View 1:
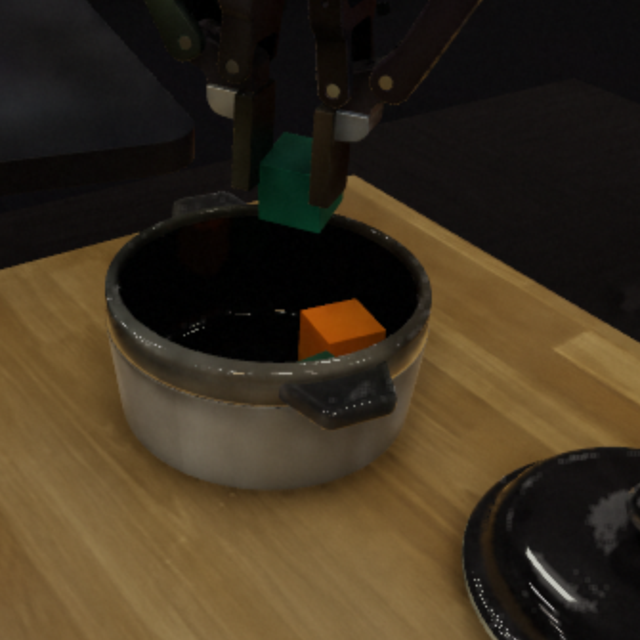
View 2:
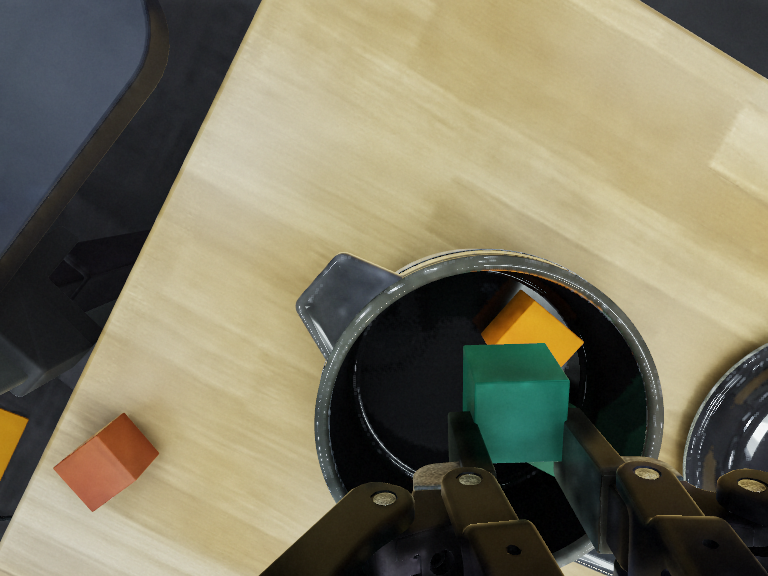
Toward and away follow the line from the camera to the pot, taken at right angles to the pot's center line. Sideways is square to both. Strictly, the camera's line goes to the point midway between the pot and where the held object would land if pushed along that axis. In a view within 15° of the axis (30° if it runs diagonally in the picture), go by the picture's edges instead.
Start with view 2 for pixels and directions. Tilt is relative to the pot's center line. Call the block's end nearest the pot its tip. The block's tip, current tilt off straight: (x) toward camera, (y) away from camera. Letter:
x
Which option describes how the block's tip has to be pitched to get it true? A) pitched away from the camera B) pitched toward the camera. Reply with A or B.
A
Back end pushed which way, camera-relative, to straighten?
Toward the camera.
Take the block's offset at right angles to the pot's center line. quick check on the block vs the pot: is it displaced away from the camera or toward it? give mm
toward the camera, 21.9 mm
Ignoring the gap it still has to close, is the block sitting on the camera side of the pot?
Yes
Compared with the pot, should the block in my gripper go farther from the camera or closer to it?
It should go farther from the camera.
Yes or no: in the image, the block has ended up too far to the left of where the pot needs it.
No
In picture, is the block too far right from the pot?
Yes
